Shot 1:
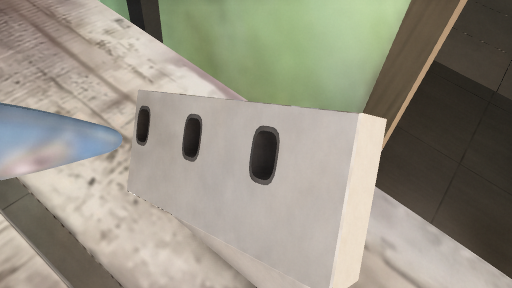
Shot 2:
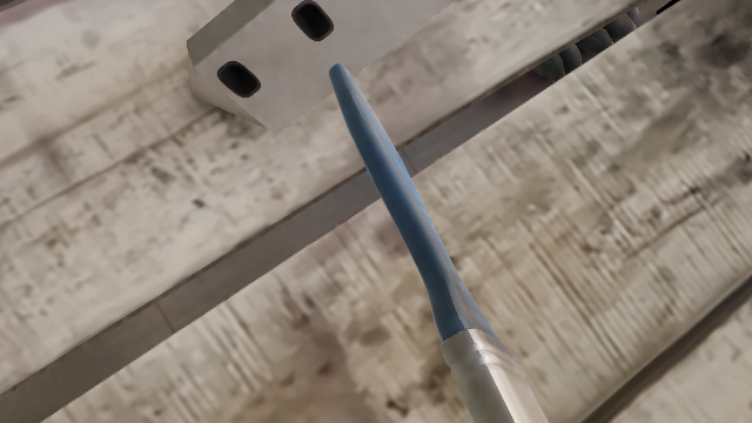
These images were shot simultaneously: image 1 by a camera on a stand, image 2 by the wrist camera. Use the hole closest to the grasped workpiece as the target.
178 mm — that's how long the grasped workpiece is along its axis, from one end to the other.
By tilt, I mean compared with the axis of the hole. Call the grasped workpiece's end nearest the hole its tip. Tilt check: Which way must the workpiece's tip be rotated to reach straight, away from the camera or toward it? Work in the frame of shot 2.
The tip must be rotated 3° away from the camera.
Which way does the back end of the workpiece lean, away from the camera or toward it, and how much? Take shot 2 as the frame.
Away from the camera, 3 degrees.
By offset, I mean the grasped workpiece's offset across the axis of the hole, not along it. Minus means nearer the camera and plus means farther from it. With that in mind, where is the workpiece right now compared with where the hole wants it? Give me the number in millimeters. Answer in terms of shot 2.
+1.6 mm
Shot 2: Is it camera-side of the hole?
No.
